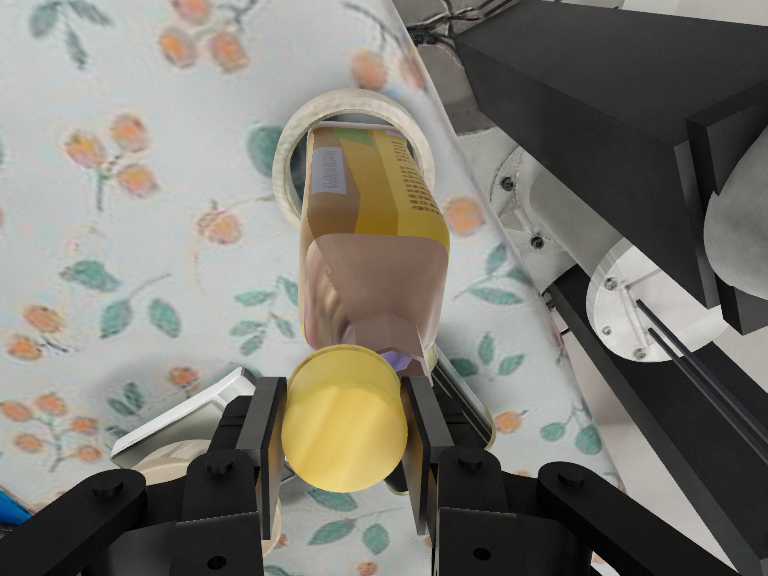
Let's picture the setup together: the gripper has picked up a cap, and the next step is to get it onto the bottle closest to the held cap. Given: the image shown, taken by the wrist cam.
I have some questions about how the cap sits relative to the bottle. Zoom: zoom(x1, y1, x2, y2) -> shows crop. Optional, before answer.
zoom(180, 200, 530, 550)
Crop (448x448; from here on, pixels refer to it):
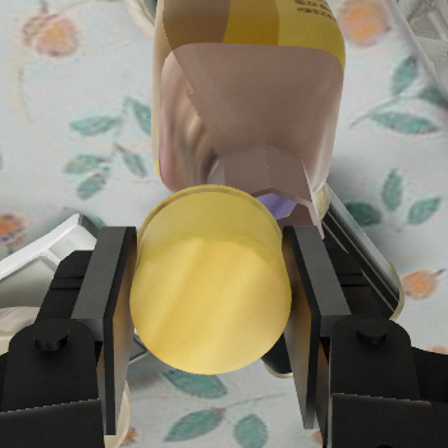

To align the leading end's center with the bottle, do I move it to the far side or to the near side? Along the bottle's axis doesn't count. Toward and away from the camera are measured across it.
Far side

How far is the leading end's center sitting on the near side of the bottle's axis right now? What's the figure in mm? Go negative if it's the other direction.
1.3

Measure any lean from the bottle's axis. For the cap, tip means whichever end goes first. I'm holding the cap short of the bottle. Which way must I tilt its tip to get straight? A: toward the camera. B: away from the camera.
A

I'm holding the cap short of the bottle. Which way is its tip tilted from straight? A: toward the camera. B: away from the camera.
B

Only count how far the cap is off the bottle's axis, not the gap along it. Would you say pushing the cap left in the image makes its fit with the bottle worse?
Yes

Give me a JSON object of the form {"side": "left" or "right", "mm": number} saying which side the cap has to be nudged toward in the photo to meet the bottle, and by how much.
{"side": "right", "mm": 12.9}
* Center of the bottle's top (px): [266, 236]
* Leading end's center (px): [209, 255]
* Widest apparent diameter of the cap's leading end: 151 px
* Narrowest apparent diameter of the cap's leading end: 137 px
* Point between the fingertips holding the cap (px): [209, 281]
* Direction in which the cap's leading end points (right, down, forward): [-0.08, -0.24, 0.97]
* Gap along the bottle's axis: 5.6 mm
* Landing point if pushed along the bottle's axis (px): [209, 238]
